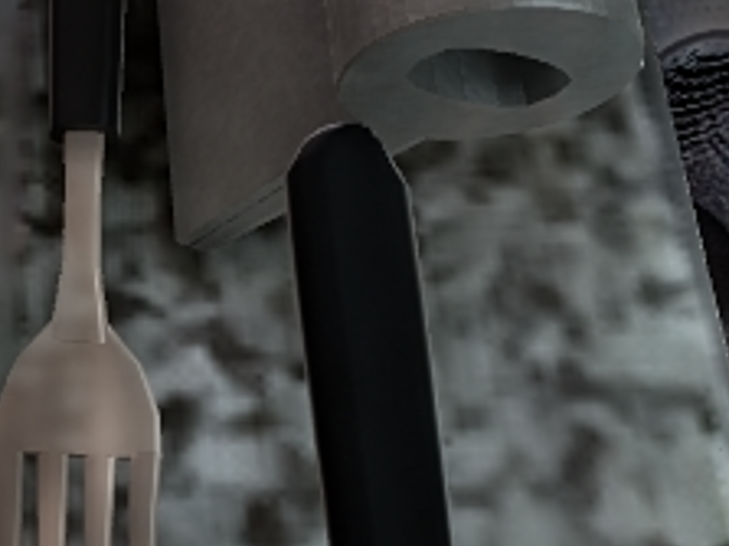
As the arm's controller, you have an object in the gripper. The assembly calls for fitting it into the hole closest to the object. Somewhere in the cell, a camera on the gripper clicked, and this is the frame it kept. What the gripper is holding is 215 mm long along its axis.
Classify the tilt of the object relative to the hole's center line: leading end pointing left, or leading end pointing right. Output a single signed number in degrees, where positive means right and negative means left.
0
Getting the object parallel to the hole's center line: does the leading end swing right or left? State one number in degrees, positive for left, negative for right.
0
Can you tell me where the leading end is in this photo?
(340, 137)
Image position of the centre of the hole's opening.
(488, 78)
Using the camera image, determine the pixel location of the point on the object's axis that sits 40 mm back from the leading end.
(381, 462)
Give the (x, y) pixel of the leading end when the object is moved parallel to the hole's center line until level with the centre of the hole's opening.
(333, 86)
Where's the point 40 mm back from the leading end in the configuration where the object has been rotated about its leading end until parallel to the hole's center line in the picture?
(382, 462)
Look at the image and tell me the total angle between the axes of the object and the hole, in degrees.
0°
